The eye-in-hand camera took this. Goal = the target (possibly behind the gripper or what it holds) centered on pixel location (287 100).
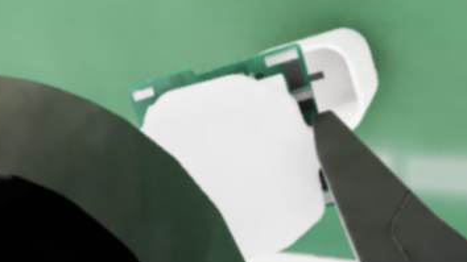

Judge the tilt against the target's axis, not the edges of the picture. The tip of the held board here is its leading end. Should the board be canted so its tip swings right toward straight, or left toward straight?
Right
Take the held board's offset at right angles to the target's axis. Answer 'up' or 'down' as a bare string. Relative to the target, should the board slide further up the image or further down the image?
down
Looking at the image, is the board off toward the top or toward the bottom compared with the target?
It's off toward the top of the image.
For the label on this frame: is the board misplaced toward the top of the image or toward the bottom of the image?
Top
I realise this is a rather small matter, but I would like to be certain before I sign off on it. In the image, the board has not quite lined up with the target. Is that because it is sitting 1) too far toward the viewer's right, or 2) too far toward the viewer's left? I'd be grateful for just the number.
1
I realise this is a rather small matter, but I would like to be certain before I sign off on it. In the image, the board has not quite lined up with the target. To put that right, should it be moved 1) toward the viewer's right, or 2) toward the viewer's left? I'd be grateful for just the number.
2
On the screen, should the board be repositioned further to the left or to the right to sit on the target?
It should be repositioned further to the left.
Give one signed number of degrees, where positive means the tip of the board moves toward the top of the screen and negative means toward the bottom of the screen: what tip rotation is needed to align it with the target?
-7
